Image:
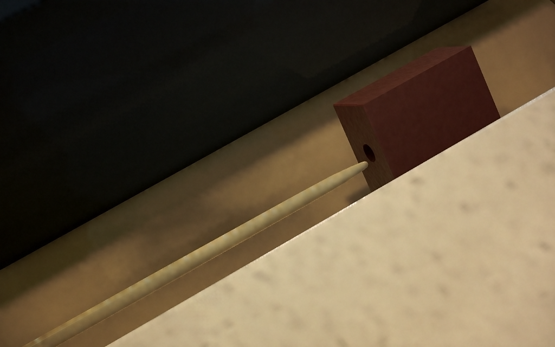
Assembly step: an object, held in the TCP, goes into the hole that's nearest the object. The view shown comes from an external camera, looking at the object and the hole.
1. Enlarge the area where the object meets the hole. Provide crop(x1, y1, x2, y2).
crop(290, 100, 400, 210)
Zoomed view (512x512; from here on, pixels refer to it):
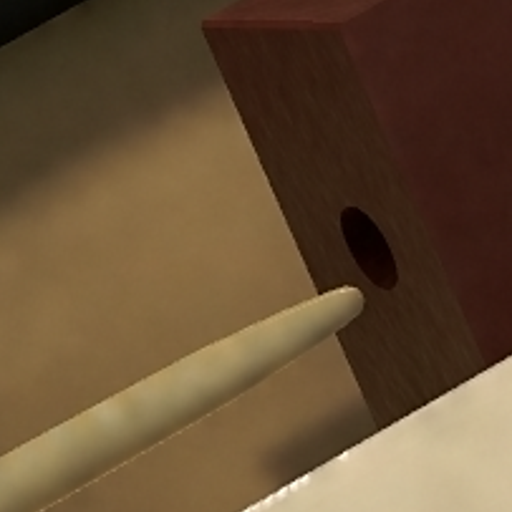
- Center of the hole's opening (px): (369, 248)
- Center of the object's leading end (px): (359, 295)
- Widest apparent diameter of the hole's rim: 94 px
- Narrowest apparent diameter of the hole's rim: 37 px
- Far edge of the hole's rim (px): (352, 257)
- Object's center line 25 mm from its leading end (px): (114, 432)
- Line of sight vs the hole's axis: 67°
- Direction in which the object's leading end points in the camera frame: [0.83, -0.45, 0.34]
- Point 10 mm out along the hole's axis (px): (273, 302)
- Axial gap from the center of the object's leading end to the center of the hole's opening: 4.5 mm
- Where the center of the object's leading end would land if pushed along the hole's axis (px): (402, 271)
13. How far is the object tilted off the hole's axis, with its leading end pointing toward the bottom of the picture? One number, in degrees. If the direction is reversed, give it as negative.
0
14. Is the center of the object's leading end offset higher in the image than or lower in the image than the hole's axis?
Lower
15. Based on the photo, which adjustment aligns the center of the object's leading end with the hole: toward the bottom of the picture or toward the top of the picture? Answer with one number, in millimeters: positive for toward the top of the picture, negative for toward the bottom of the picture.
3.1
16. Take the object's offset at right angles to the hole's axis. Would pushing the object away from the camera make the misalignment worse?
No
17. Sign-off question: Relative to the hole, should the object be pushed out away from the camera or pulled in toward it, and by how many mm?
Out away from the camera, 3.7 mm
